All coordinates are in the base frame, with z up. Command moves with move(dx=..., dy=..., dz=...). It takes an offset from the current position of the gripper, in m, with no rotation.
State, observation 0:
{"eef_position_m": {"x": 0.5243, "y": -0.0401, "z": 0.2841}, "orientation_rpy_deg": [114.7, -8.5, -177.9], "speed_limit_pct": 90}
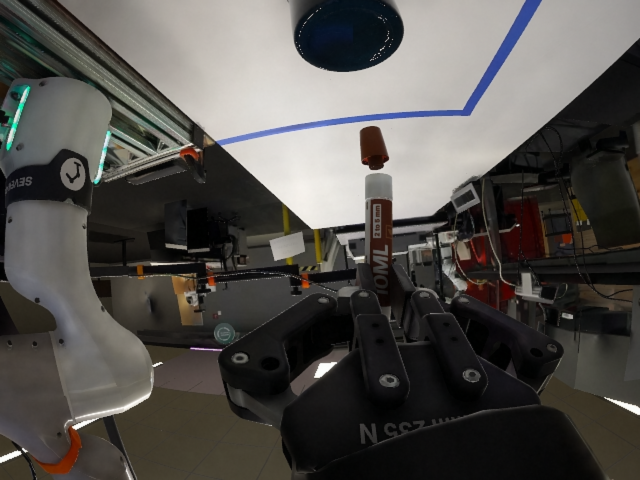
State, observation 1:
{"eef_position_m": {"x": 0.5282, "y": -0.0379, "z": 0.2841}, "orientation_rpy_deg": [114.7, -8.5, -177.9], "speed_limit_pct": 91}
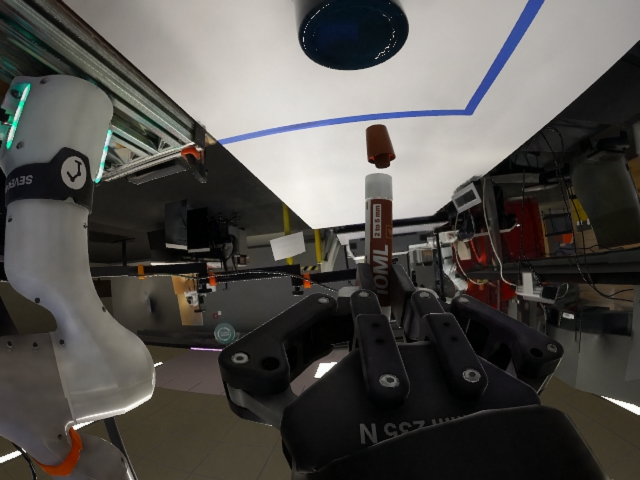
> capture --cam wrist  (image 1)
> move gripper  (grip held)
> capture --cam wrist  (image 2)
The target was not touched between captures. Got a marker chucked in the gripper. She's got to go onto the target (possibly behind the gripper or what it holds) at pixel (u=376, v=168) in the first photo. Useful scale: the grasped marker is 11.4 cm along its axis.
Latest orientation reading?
[114.7, -8.5, -177.9]

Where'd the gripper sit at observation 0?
{"x": 0.5243, "y": -0.0401, "z": 0.2841}
